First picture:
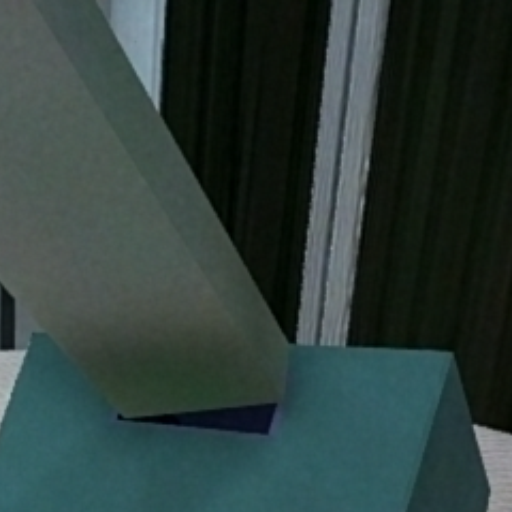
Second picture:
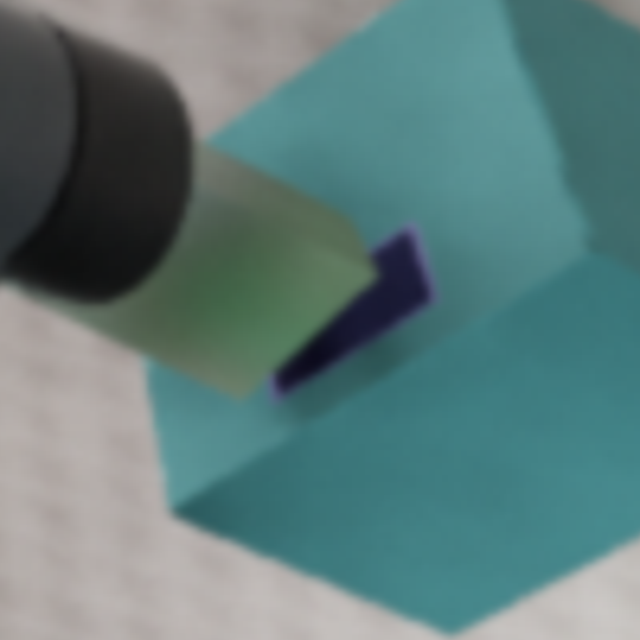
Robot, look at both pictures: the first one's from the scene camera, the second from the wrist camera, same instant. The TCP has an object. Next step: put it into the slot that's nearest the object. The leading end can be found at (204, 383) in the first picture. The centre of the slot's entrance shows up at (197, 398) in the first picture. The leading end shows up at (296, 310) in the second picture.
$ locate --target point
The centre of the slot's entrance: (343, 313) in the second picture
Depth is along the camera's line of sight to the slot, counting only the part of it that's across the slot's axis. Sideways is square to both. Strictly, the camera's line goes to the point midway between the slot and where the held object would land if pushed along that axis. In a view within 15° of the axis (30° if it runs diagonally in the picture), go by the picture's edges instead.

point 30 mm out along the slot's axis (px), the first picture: (109, 277)
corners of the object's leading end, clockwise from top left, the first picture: (131, 366), (290, 345), (284, 402), (124, 418)
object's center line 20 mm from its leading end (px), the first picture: (146, 304)
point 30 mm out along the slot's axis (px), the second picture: (129, 209)
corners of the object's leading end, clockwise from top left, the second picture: (219, 342), (351, 217), (379, 275), (242, 403)
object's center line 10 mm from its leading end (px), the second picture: (226, 275)
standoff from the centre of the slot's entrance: 4.5 mm
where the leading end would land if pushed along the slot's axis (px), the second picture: (327, 324)
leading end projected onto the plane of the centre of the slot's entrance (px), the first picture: (215, 398)
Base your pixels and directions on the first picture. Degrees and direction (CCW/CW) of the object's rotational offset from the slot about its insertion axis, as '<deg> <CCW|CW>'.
11 CCW
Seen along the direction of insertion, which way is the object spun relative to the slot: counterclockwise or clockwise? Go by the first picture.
It's spun counterclockwise.
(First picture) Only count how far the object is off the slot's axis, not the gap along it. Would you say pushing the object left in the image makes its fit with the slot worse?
No
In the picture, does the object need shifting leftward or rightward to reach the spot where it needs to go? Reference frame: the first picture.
It needs shifting leftward.
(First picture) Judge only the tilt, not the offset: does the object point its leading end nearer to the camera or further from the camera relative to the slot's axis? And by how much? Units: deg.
0°
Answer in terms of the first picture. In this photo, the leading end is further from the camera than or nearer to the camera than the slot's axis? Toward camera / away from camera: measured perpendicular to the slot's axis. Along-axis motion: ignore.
nearer
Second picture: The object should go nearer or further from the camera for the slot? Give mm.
Nearer, 1.6 mm.
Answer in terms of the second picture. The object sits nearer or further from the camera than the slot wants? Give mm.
Further, 1.6 mm.
